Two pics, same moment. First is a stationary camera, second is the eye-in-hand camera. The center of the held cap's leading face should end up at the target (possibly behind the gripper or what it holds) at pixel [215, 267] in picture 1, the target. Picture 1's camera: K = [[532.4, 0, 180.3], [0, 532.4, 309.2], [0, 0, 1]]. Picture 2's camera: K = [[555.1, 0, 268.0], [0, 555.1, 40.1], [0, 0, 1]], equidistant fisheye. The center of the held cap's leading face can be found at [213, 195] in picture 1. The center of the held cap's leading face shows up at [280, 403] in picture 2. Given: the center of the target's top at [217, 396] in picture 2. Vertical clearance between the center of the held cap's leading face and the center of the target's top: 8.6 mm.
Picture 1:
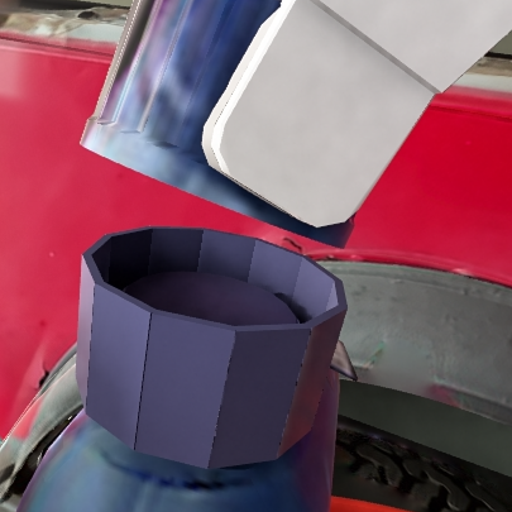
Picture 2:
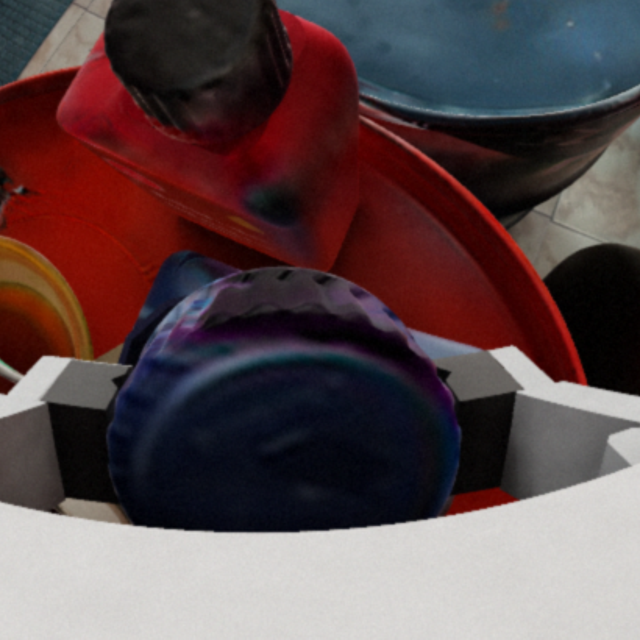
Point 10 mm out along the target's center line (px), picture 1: [226, 207]
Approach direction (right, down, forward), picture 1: [-0.13, 0.89, 0.43]
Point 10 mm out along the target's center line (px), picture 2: [203, 402]
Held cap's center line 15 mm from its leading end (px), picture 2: [283, 438]
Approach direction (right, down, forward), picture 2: [0.15, 0.49, 0.86]
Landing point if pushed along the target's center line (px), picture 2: [286, 397]
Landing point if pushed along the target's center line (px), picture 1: [205, 241]

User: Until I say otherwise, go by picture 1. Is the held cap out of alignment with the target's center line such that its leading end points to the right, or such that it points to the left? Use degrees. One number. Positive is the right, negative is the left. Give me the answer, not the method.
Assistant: -12

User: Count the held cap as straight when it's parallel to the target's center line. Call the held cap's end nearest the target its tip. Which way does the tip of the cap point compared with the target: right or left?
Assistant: Left

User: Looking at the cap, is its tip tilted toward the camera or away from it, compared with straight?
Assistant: toward

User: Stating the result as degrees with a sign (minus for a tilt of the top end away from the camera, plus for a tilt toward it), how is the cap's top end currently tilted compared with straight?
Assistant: -11°

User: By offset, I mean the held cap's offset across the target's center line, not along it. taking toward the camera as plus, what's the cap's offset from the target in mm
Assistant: -12.6 mm

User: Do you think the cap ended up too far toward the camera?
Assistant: No

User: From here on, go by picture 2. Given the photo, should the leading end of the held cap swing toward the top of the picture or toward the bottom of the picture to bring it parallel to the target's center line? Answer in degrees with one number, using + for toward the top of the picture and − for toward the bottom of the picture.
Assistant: -14

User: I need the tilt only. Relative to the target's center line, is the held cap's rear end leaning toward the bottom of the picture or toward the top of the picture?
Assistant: Down
